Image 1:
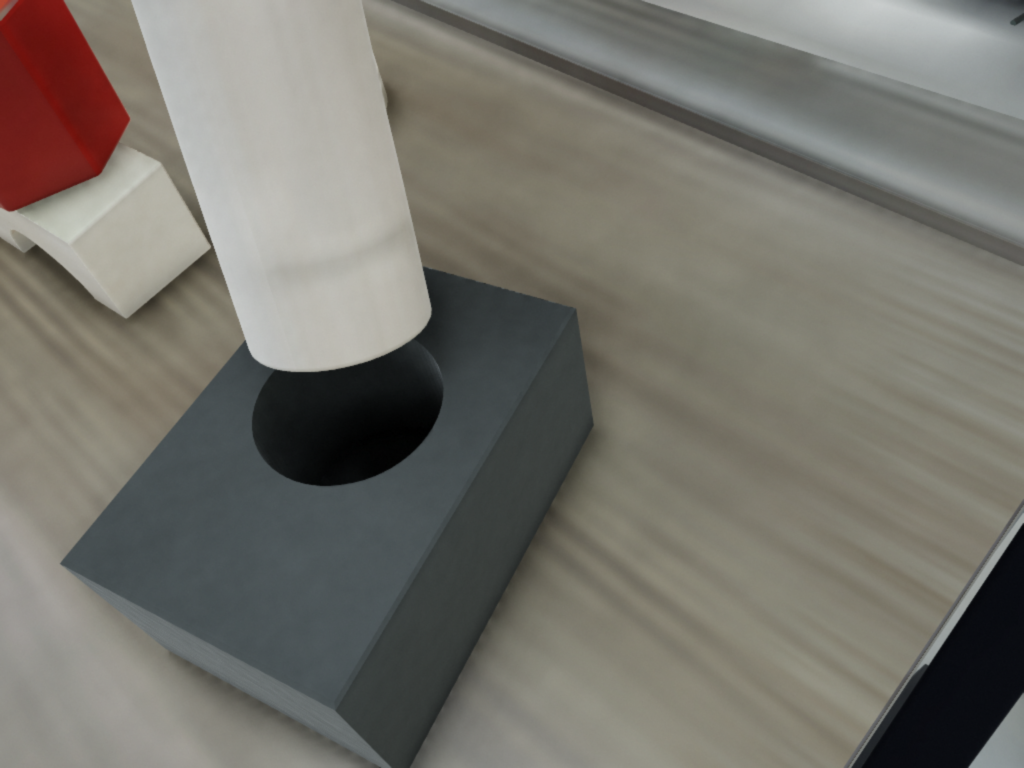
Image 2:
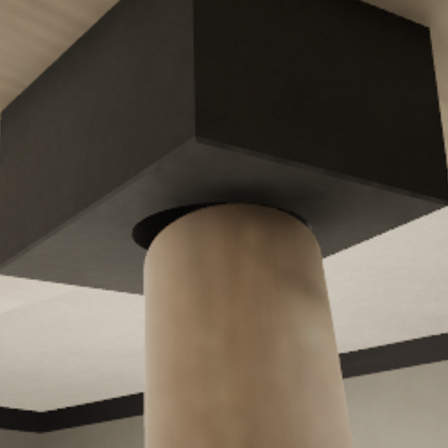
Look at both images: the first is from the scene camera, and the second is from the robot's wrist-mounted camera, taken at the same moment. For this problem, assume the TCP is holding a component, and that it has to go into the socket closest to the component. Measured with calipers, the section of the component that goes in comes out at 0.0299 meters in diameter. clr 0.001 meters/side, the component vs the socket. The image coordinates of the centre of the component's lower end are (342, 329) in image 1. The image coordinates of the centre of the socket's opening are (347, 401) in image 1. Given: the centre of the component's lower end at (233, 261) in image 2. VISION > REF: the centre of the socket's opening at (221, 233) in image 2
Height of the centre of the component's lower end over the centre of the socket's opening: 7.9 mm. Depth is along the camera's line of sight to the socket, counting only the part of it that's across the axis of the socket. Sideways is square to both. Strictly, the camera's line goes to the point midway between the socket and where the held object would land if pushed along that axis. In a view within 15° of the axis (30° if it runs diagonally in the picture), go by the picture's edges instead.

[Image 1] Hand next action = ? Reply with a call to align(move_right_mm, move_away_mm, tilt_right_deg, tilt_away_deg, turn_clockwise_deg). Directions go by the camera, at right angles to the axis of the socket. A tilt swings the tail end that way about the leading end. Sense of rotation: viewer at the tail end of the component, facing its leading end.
align(-4.4, -7.4, -10, -21, 0)
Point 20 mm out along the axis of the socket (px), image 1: (305, 321)
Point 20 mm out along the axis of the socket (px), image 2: (225, 344)
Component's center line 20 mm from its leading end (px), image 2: (242, 360)
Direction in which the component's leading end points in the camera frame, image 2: [-0.11, -0.69, 0.72]
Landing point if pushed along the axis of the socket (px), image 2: (231, 217)
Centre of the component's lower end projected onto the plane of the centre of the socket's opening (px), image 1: (356, 360)
